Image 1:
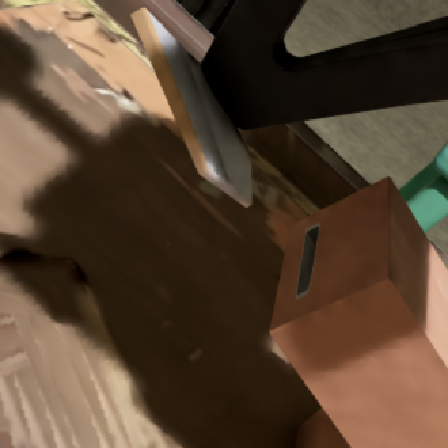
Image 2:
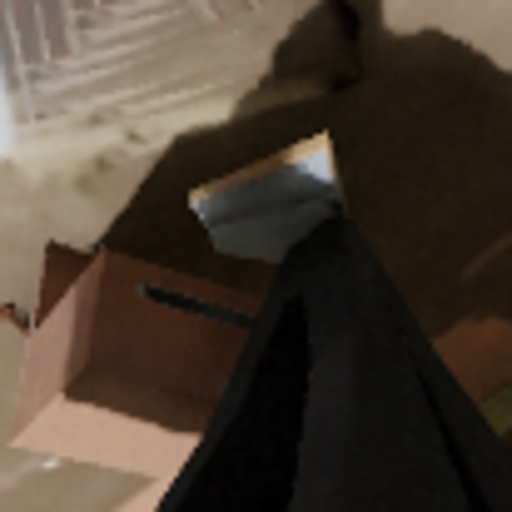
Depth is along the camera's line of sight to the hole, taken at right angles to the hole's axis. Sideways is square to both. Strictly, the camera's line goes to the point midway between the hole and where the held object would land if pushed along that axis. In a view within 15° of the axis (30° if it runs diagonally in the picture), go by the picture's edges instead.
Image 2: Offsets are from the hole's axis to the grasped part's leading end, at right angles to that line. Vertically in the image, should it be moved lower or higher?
Lower
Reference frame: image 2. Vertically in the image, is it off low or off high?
High
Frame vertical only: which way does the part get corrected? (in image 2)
Toward the bottom
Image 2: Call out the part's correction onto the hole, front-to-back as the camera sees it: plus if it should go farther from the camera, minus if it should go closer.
+1 mm
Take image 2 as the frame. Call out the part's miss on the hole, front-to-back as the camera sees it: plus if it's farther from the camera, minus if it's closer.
-1 mm
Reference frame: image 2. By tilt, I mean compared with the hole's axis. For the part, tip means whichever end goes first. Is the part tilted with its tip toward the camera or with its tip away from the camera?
It's tilted 11° with its tip away from the camera.
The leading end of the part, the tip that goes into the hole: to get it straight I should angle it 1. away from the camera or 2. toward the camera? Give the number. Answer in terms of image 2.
2
